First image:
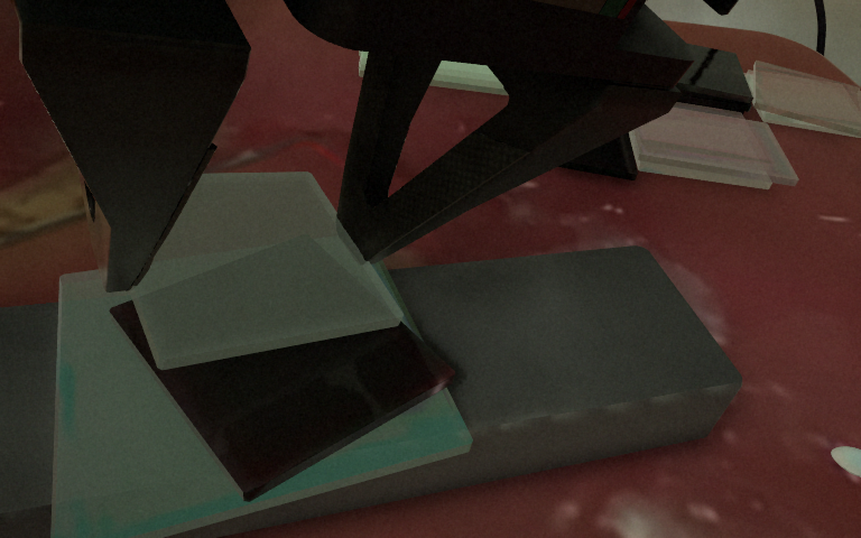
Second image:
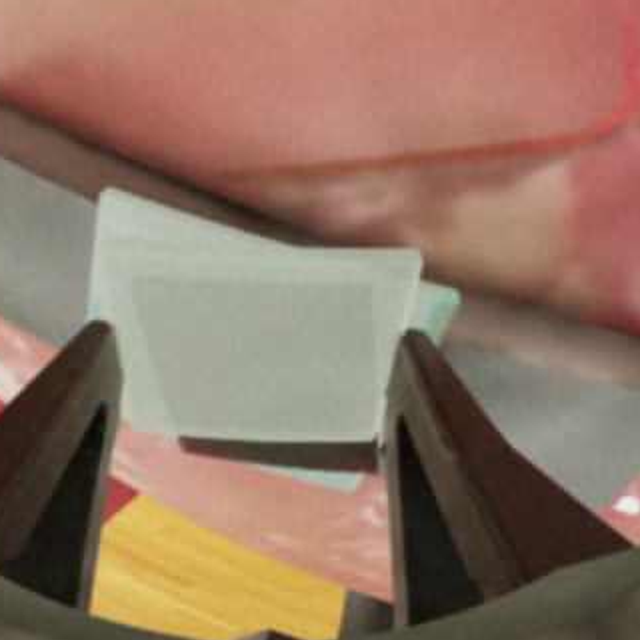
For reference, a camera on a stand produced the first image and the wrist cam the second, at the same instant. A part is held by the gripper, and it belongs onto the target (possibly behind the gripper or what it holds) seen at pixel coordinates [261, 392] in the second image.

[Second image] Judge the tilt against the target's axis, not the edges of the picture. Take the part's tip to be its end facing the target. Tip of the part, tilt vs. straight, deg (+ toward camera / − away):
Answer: 3°
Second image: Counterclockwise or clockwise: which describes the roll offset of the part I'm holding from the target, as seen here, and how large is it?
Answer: Clockwise, 10°.
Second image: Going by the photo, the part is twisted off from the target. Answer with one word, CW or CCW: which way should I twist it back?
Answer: CCW
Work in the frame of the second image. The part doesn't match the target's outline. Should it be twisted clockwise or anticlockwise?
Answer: anticlockwise
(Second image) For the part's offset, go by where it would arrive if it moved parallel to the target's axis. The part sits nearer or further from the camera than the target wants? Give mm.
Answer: Nearer, 19 mm.
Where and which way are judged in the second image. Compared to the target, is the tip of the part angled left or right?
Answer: Left.
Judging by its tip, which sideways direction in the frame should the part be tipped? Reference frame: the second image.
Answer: Right
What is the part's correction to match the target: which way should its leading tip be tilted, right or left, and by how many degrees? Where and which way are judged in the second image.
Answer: Right, 13 degrees
